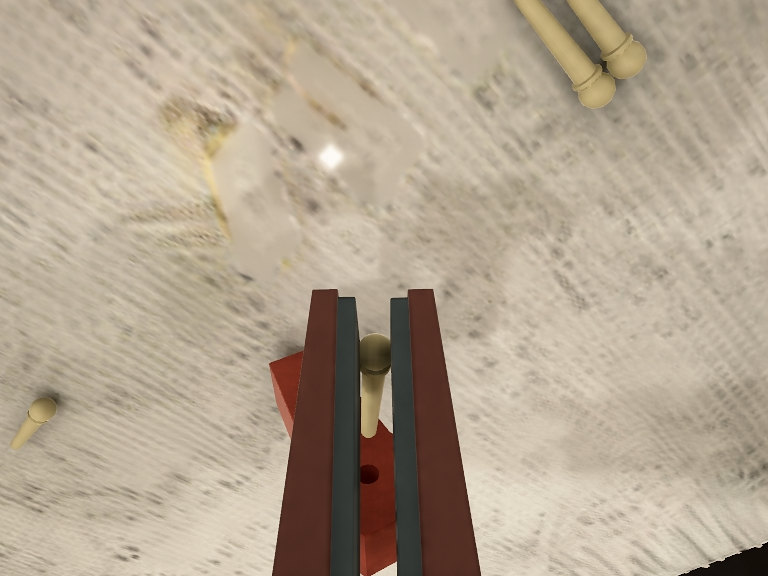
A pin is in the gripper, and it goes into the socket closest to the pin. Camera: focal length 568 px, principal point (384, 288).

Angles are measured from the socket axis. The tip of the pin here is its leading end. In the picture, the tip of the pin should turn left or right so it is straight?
right

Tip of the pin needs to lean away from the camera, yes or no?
No

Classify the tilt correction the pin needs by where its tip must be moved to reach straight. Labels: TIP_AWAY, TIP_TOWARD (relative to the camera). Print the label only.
TIP_TOWARD

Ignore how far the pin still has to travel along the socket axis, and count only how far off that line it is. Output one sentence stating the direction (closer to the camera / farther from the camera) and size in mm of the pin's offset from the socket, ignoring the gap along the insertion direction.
The pin is 5.5 mm farther from the camera.

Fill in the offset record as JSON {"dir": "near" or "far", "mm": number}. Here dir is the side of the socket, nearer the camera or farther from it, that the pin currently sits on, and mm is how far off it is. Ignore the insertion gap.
{"dir": "far", "mm": 5.5}
